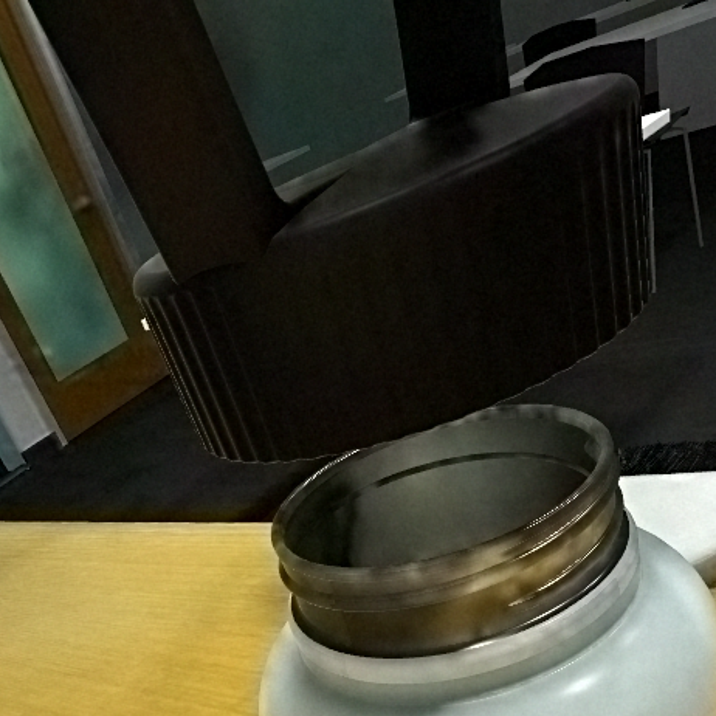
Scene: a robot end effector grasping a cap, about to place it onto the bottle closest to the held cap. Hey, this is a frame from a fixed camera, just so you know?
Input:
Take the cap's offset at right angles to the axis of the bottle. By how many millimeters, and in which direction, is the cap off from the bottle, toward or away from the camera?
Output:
3.7 mm toward the camera

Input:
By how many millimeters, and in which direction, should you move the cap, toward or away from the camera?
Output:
3.7 mm away from the camera

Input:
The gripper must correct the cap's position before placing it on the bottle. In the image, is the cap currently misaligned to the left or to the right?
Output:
To the right

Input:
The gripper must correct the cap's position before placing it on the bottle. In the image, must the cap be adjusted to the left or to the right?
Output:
To the left

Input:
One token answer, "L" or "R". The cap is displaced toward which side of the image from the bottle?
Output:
R
